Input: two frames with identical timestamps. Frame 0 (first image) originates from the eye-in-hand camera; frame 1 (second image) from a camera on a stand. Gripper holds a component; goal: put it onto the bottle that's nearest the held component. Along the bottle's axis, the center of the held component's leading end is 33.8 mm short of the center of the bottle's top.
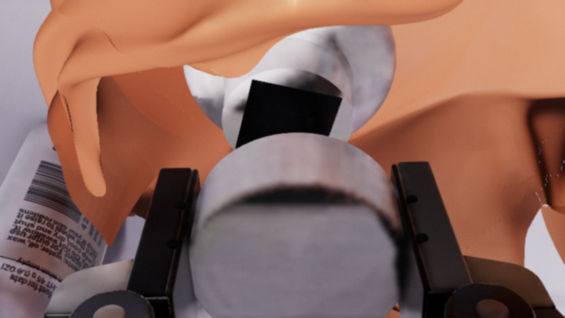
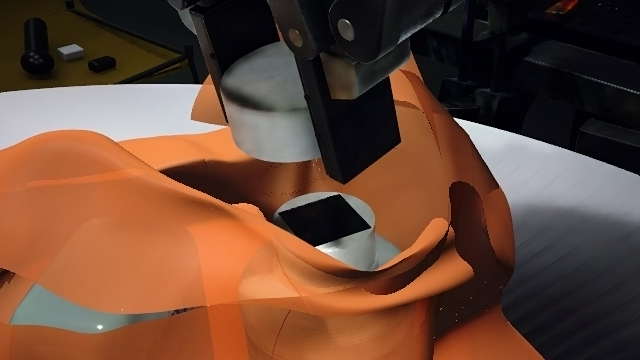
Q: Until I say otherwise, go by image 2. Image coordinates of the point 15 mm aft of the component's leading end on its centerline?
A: (292, 72)
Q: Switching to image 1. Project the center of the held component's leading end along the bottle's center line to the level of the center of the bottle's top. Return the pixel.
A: (298, 113)
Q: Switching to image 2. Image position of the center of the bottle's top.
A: (323, 220)
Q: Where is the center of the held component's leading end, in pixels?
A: (302, 120)
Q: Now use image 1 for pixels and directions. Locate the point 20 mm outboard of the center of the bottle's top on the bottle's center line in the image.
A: (285, 181)
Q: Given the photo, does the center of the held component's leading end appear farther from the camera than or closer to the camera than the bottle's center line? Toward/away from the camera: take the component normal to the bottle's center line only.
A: closer
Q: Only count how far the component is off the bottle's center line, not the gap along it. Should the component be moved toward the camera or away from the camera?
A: away from the camera
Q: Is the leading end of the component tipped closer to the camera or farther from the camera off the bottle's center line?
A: farther
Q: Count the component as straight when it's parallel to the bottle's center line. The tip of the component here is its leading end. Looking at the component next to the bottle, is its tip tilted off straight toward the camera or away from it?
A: Its tip is tilted off away from the camera.
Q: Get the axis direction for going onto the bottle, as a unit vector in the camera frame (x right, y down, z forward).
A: [0.03, -0.66, 0.75]
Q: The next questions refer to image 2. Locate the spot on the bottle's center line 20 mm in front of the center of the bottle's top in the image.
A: (319, 162)
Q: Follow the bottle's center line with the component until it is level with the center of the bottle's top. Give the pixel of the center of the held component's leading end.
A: (309, 220)
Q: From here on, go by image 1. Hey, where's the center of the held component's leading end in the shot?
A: (297, 218)
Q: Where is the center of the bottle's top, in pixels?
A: (287, 123)
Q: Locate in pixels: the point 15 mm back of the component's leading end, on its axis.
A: (297, 272)
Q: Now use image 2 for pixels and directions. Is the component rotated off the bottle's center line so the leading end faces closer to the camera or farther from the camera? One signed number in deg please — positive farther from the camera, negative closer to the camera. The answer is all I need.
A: 4
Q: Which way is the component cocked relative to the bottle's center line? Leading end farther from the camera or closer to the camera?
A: farther
